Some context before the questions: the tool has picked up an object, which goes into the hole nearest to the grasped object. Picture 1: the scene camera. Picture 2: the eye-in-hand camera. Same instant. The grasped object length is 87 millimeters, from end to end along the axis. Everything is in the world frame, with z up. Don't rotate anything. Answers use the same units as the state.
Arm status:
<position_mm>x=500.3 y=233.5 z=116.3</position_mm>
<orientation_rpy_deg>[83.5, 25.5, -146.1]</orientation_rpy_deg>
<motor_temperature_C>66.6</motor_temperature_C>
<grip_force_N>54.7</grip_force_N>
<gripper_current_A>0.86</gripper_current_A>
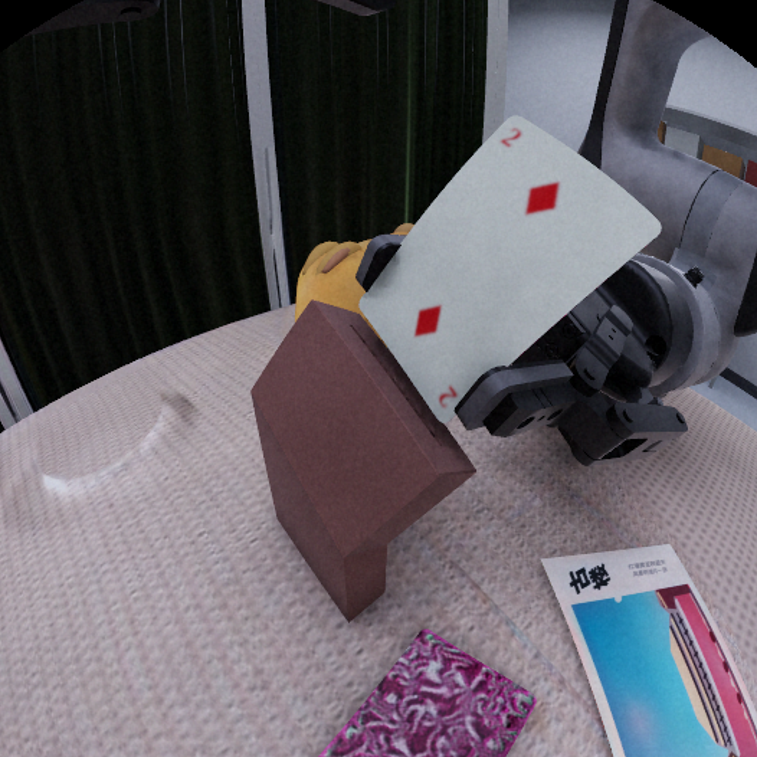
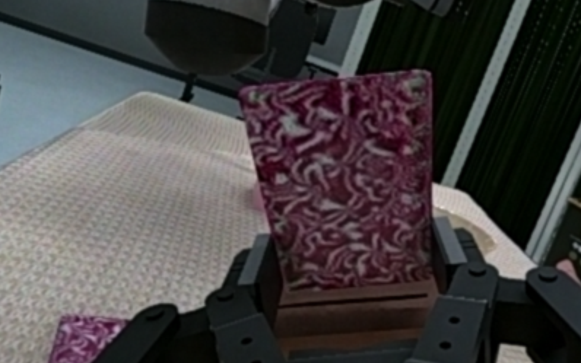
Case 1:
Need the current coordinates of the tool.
x=500.3 y=233.5 z=116.3
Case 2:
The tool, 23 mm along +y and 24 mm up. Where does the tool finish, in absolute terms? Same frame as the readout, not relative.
x=500.3 y=256.5 z=140.3
